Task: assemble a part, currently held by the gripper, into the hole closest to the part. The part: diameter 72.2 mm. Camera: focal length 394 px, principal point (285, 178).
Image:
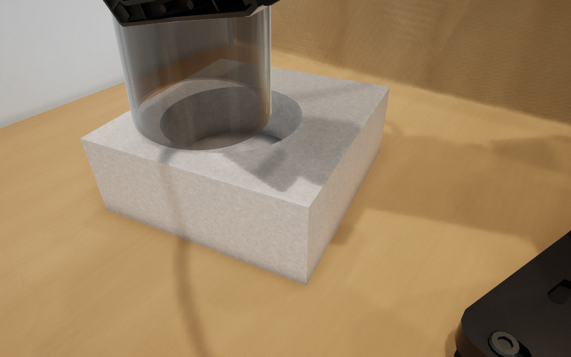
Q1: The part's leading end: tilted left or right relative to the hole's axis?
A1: Left

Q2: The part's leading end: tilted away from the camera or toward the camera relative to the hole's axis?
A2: Away

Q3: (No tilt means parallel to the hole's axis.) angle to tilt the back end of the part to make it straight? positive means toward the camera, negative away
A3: -5°
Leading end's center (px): (203, 109)
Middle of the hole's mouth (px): (232, 115)
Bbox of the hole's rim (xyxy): [159, 86, 302, 153]
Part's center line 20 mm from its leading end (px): (200, 74)
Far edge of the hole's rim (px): (227, 87)
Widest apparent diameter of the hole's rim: 143 px
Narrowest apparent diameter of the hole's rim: 65 px
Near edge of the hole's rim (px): (239, 152)
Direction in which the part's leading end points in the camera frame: [-0.05, 0.75, 0.66]
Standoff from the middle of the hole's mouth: 0.0043 m
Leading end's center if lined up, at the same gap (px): (231, 107)
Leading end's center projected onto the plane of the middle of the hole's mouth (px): (204, 116)
